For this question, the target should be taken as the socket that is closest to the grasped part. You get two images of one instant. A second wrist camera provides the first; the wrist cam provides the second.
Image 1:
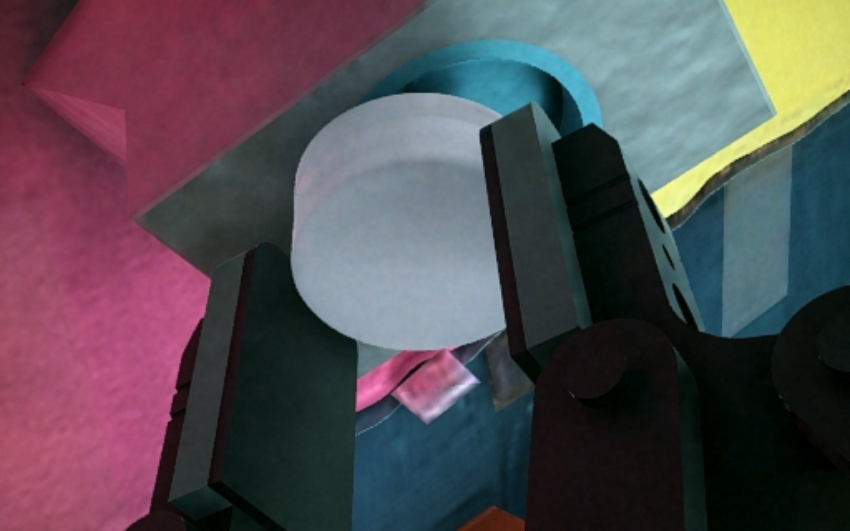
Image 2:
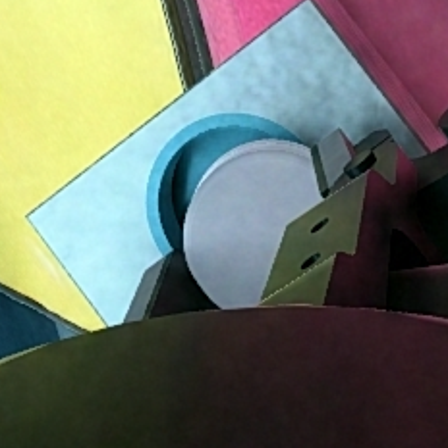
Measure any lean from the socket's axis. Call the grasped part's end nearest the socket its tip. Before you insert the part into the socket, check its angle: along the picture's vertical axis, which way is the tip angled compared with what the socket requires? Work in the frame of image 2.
Down
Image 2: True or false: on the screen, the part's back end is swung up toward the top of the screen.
True
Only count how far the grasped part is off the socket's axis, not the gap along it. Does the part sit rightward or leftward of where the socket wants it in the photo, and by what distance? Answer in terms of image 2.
Rightward, 8.6 mm
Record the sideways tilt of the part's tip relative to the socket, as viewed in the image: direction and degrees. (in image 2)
Left, 11°
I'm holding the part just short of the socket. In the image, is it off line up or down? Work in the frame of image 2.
down
